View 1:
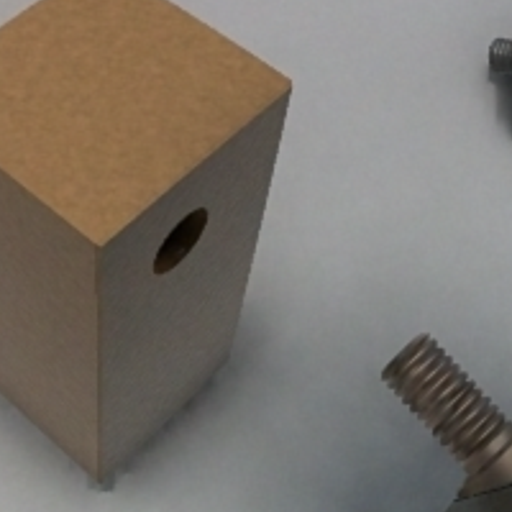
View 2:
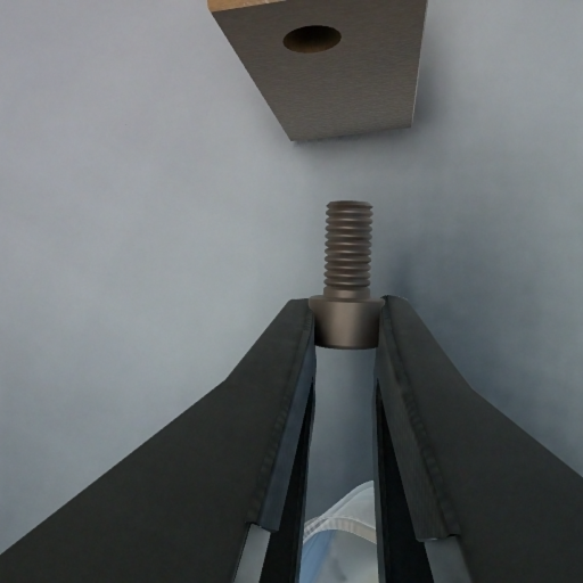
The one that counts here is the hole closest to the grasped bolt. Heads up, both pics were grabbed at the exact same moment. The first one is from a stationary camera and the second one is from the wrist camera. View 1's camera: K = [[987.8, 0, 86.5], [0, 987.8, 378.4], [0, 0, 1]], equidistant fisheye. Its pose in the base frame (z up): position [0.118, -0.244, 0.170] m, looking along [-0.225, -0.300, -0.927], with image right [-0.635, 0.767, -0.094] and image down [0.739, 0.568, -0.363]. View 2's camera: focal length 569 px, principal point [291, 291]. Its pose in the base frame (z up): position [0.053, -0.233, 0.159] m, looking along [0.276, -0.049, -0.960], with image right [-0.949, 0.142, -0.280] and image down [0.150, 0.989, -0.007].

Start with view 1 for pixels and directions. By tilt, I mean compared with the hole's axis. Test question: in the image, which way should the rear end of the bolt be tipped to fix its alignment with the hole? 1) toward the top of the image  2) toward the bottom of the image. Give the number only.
1
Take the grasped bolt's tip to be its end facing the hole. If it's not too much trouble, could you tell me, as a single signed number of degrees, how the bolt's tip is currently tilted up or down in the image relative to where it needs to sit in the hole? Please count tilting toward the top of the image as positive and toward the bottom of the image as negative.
+7°
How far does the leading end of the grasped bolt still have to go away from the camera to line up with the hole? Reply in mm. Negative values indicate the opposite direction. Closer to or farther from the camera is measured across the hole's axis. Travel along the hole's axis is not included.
1
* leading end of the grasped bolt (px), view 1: [401, 352]
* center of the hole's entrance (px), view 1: [180, 241]
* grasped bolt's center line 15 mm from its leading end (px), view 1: [489, 447]
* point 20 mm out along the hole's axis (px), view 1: [305, 340]
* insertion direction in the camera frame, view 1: [-0.71, -0.63, 0.32]
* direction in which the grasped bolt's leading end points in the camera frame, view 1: [-0.64, -0.72, 0.27]
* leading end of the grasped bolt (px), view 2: [349, 202]
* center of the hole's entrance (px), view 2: [312, 39]
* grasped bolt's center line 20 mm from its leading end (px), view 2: [345, 320]
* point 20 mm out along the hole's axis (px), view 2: [319, 152]
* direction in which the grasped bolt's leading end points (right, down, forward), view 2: [0.02, -1.00, -0.07]
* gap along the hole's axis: 30 mm
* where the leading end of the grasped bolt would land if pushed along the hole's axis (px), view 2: [337, 26]
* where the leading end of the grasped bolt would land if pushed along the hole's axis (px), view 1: [209, 202]
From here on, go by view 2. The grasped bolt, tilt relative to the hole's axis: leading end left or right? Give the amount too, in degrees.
right, 5°
